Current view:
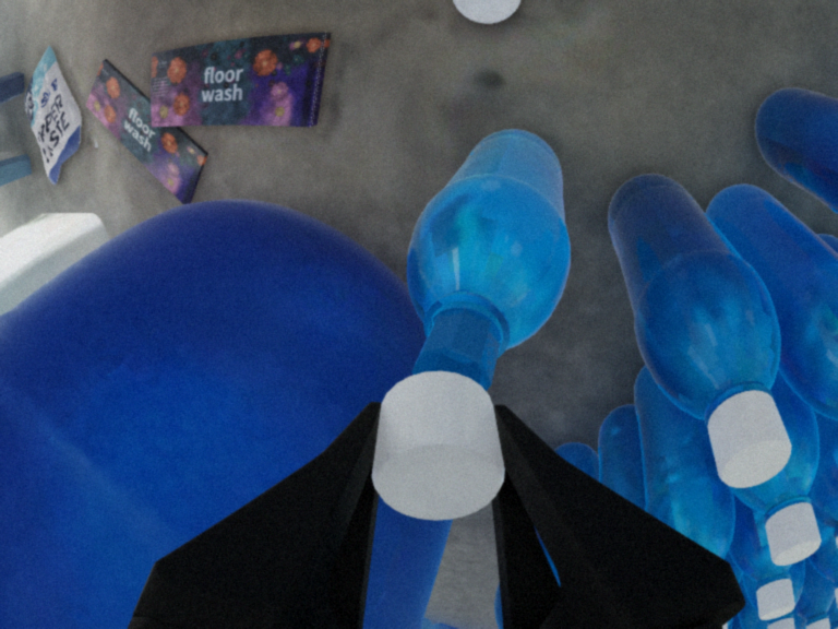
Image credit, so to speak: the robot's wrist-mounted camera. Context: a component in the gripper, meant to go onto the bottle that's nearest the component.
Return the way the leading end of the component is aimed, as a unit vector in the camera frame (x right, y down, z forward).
[0.02, -0.48, 0.88]
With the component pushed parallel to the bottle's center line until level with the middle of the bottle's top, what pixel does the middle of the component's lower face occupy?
(453, 367)
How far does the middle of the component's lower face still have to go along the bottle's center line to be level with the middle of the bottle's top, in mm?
20.8 mm
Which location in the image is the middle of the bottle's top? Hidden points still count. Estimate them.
(450, 378)
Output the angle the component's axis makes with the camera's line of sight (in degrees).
42°
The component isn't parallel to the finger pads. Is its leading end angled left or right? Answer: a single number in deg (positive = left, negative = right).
0
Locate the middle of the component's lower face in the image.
(436, 416)
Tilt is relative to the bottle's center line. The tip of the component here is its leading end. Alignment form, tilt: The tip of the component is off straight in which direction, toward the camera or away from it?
The tip is off straight by 9° away from the camera.
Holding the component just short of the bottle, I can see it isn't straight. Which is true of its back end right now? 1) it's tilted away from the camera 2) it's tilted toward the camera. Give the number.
2
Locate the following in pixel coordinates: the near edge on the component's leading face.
(449, 371)
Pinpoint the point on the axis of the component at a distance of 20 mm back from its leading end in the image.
(438, 473)
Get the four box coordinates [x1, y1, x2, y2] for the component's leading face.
[379, 370, 493, 455]
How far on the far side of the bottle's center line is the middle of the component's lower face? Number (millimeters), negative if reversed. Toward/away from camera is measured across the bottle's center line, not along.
-4.9
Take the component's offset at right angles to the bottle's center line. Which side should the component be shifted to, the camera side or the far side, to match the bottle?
The far side, 4.9 mm.
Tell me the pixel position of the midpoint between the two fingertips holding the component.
(436, 421)
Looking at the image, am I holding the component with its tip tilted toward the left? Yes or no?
Yes
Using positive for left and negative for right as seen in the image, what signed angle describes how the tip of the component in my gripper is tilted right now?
14°
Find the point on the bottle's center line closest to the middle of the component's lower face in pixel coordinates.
(434, 427)
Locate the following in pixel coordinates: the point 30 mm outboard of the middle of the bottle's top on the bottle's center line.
(425, 453)
